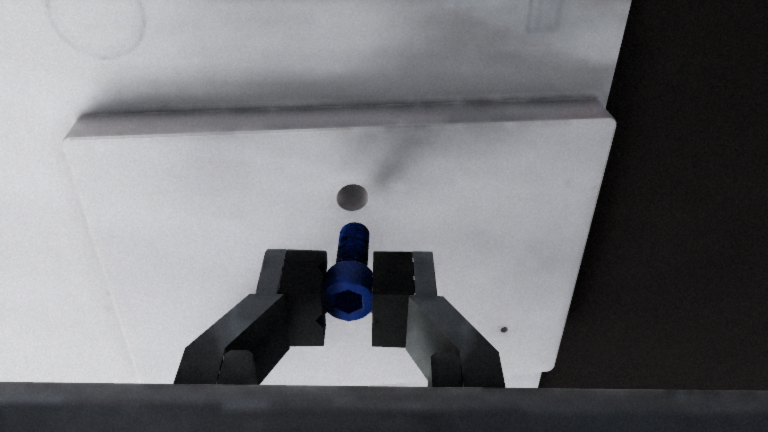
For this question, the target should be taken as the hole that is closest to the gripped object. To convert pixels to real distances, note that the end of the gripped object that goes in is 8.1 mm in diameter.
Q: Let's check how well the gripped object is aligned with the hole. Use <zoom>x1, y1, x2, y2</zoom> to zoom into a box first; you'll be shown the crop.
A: <zoom>310, 170, 460, 320</zoom>
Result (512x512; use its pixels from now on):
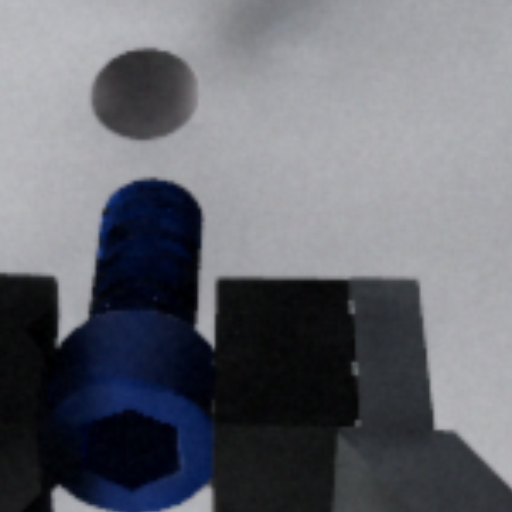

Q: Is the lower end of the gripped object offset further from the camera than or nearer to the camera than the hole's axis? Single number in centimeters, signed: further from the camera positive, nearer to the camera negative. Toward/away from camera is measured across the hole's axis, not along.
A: 0.38

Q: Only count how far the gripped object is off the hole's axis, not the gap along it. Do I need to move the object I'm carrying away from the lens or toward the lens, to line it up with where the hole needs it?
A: I need to move it toward the lens.

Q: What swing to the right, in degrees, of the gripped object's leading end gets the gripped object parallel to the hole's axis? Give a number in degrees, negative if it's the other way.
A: -7

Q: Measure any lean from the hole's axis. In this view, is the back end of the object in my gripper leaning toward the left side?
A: Yes

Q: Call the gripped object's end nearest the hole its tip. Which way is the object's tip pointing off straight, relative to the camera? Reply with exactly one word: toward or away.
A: away

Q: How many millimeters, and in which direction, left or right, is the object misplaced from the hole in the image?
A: 0.7 mm, left

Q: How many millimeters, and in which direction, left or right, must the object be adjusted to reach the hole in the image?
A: 0.7 mm, right
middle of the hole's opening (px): (146, 95)
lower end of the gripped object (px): (152, 216)
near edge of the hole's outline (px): (140, 50)
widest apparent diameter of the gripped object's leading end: 101 px
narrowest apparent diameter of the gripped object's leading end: 82 px
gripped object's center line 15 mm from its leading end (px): (141, 331)
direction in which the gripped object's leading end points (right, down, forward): [0.01, -0.55, 0.83]
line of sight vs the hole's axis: 33 degrees
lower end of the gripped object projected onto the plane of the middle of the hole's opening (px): (142, 133)
